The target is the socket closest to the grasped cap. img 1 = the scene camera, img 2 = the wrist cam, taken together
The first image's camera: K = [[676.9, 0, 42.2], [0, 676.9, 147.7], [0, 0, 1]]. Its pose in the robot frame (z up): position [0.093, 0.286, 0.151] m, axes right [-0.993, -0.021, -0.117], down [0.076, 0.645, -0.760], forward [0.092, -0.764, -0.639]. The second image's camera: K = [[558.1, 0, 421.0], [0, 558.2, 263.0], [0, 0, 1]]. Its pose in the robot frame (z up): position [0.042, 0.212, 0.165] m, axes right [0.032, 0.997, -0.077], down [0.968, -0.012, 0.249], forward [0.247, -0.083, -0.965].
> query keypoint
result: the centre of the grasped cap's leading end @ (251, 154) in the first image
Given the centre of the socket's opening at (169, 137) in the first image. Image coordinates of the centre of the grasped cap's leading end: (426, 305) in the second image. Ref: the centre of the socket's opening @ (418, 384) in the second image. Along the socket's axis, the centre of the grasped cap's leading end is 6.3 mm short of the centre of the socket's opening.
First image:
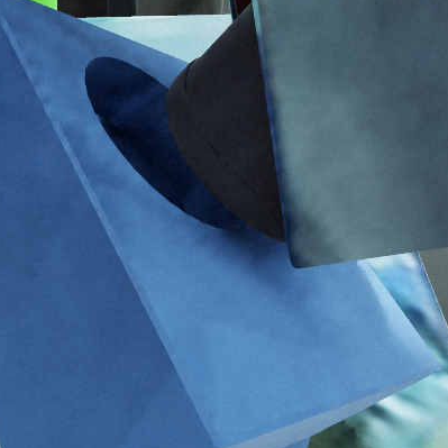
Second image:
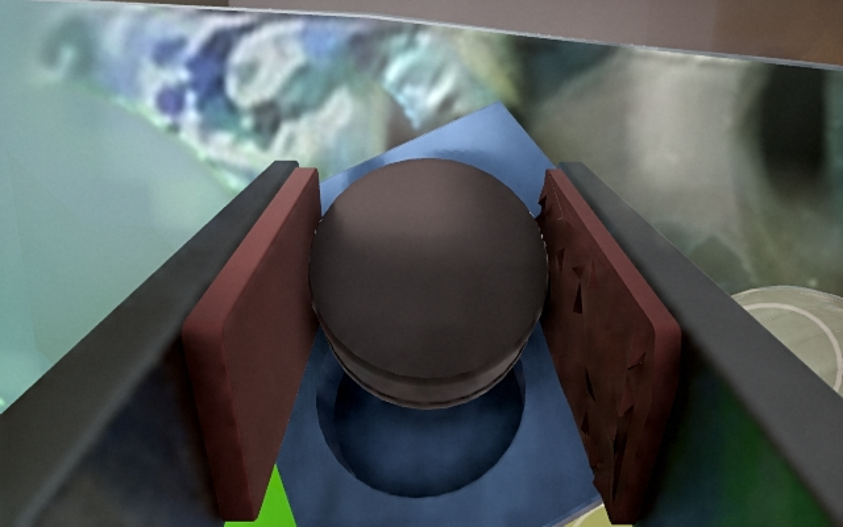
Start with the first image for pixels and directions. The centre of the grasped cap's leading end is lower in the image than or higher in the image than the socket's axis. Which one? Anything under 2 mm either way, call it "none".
Lower
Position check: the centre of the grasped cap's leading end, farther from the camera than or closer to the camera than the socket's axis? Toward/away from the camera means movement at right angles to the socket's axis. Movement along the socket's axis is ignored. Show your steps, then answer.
The first image: leading end at (251, 154), socket at (169, 137)
The second image: leading end at (426, 305), socket at (418, 384)
Let g be the gap along the axis, d the offset away from the first image's camera, and s the offset downward in the first image
s ≈ 10.2 mm
In the first image it looks 7.6 mm out along the axis: 0.93 g + 0.36 d - 0.02 s = 7.6
In the second image it looks 11.4 mm out along the axis: 0.33 g + 0.81 d + 0.49 s = 11.4
Solving: g = 6.3 mm, d = 5.3 mm
Final answer: Farther
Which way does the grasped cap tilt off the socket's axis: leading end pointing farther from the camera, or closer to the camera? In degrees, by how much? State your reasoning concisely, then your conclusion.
Leading end at (251, 154)
10 mm back along its center line: (298, 113)
If it were straight, that would be at (302, 112)
The difference has a component of 2.6 px closer to the camera
At about 1.52 px/mm, that's 2.6 / 1.52 = 1.7 mm
Its rear end leans asin(1.7 / 10) = 10° that way, so its leading end points farther from the camera
Final answer: Farther, 10°
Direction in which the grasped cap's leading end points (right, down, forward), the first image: [-0.49, 0.60, 0.63]
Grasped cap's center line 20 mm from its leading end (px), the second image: (428, 257)
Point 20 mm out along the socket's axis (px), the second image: (400, 337)
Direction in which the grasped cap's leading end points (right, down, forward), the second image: [0.00, 0.38, 0.93]
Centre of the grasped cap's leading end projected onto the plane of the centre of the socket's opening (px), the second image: (430, 320)
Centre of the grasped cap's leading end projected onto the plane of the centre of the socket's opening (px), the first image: (221, 178)
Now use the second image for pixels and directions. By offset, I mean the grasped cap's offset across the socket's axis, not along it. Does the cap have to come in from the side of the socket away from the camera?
Yes
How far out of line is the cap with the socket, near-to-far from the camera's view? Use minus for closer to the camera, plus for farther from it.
+10.3 mm
